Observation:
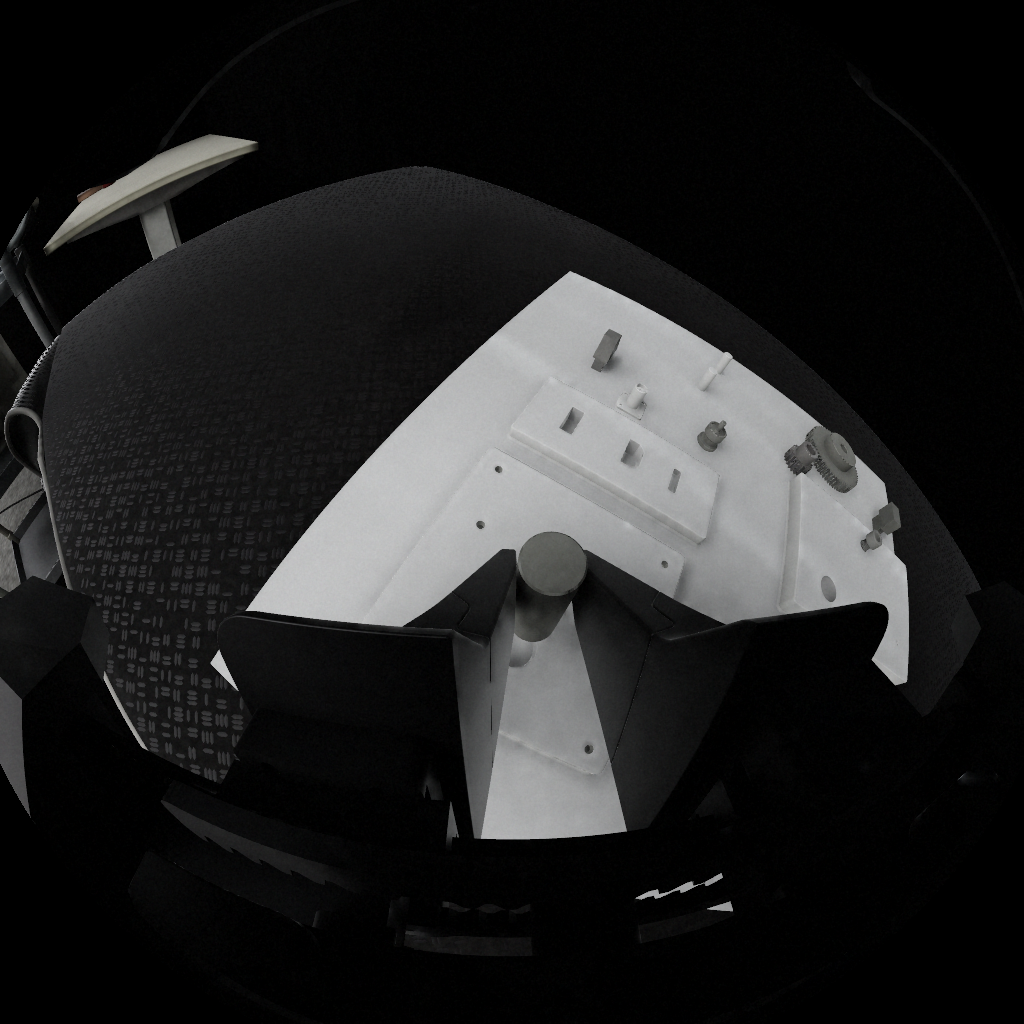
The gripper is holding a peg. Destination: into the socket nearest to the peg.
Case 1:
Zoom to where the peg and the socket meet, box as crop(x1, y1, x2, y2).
crop(450, 520, 620, 690)
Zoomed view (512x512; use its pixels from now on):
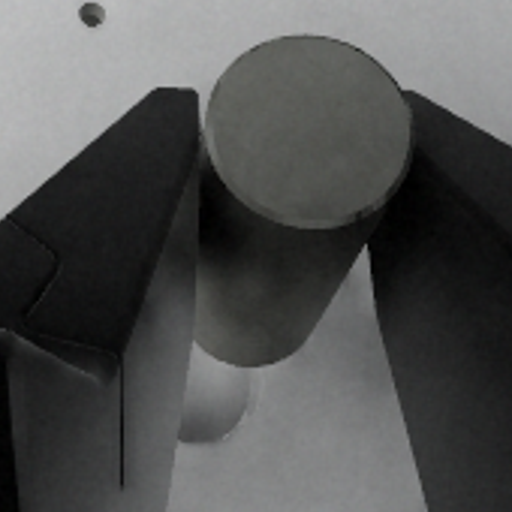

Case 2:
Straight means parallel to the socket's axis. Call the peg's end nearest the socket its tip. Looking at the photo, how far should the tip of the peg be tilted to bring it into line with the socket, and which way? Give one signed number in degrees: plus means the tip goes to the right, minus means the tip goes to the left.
-7°

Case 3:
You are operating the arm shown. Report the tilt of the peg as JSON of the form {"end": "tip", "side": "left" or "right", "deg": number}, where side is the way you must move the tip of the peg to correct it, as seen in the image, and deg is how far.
{"end": "tip", "side": "left", "deg": 7}

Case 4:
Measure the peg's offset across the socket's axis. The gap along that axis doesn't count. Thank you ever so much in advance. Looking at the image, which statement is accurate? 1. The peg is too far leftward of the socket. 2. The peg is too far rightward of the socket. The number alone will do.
2

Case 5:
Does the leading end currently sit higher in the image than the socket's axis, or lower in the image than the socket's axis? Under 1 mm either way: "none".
Higher

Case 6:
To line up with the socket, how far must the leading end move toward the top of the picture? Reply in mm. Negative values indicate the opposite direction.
-6.0

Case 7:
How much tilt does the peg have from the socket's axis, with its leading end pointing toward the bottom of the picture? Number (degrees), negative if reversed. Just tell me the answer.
3

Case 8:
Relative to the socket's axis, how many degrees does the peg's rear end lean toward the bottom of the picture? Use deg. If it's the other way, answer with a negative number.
-3
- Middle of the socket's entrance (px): x=196, y=377
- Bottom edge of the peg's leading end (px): x=250, y=368
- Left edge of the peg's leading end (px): x=178, y=299
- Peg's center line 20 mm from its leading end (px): x=268, y=246
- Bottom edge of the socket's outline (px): x=196, y=443
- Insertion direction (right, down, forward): [-0.18, 0.46, 0.87]

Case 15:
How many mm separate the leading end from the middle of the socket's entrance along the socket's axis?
Hard to tell from nearly end-on: about 7 to 24 mm. A side view would settle it.
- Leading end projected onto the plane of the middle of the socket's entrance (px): x=212, y=333
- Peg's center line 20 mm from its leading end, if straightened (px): x=294, y=257
